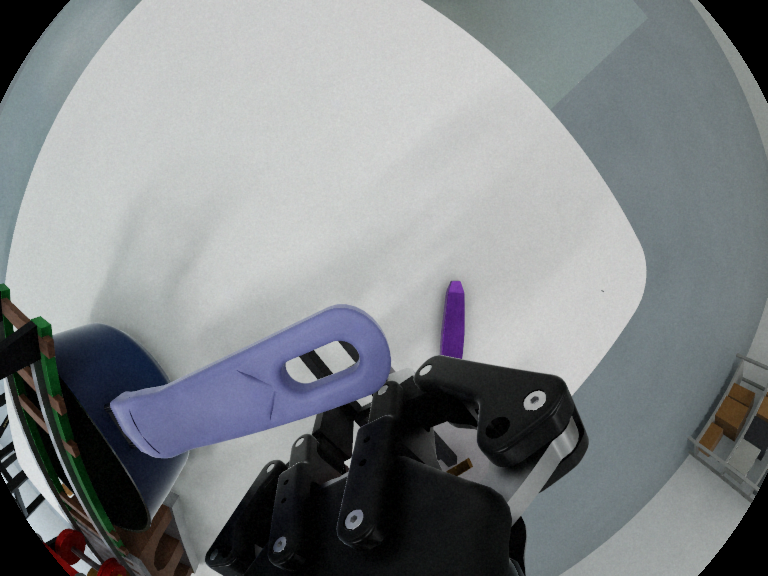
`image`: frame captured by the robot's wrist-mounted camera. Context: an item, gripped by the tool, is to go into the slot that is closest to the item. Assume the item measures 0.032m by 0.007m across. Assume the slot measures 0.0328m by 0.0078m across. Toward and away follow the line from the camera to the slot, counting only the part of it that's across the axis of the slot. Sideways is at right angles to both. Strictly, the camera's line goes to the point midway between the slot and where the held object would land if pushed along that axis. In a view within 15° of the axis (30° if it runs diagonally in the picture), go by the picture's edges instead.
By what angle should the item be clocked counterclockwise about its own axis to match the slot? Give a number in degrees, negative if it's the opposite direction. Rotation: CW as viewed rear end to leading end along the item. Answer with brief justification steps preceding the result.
Across its leading end, its midline runs from [413, 475] to [457, 460]
Matched to the slot, that would run from [413, 480] to [456, 455]
So it's rolled about 16° clockwise
Final answer: 16
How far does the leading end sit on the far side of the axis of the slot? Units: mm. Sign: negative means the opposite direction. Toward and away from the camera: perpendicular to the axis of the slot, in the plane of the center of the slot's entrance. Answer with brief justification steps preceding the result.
Leading end at [434, 468], slot at [445, 477]
Gap along the axis ≈ 5.8 mm
Pushed straight in, it lands at [439, 472]
Its miss has a component of 7.5 px farther from the camera
Scale that way ≈ 1.09 px/mm
Offset = 7.5 / 1.09 = 6.9 mm
Final answer: 6.9
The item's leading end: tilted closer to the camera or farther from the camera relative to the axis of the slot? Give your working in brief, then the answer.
Leading end at [434, 468]
50 mm back along its center line: [385, 416]
If it were straight, that would be at [385, 421]
The difference has a component of 4.2 px farther from the camera
At about 0.9 px/mm, that's 4.2 / 0.9 = 4.7 mm
Its rear end leans asin(4.7 / 50) = 5° that way, so its leading end points closer to the camera
Final answer: Closer
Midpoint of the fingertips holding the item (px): [361, 387]
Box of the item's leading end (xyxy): [412, 456, 457, 479]
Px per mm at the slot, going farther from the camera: 1.1
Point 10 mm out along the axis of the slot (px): [437, 470]
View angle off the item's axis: 52 degrees
